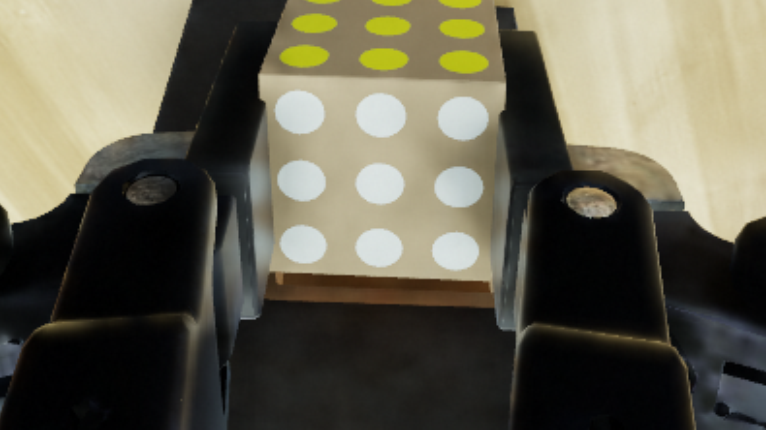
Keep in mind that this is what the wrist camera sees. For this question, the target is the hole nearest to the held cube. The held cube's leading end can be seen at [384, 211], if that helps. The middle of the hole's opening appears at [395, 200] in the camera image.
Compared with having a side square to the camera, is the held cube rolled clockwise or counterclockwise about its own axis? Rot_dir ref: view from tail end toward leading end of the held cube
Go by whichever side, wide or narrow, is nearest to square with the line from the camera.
clockwise
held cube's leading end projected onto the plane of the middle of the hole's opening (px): [381, 240]
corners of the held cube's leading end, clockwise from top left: [297, 152], [482, 159], [492, 283], [265, 273]
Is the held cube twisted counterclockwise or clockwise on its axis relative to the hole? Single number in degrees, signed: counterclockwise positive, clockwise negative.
-4
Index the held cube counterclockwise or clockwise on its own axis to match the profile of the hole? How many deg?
counterclockwise, 4°
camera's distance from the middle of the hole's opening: 14.5 cm
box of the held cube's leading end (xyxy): [265, 152, 492, 283]
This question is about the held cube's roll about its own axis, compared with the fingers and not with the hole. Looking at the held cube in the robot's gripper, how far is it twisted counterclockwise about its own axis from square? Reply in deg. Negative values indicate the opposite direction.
-1
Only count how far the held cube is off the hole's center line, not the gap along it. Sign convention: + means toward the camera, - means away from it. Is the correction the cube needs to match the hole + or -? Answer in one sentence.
The correction is -.
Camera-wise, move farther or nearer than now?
Farther
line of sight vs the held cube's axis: 54°
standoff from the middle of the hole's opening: 6.2 mm
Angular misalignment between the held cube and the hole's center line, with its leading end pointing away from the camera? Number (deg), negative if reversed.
-10
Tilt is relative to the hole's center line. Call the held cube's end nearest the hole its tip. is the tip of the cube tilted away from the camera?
no
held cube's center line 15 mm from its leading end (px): [386, 121]
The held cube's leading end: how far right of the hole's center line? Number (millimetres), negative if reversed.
-1.4
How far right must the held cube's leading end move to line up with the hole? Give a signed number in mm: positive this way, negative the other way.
1.4
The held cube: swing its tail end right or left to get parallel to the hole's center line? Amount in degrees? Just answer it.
right, 4°
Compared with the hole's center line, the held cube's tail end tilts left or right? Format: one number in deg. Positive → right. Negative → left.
-4
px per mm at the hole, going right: 6.4
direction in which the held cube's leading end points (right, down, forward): [-0.02, 0.92, 0.40]
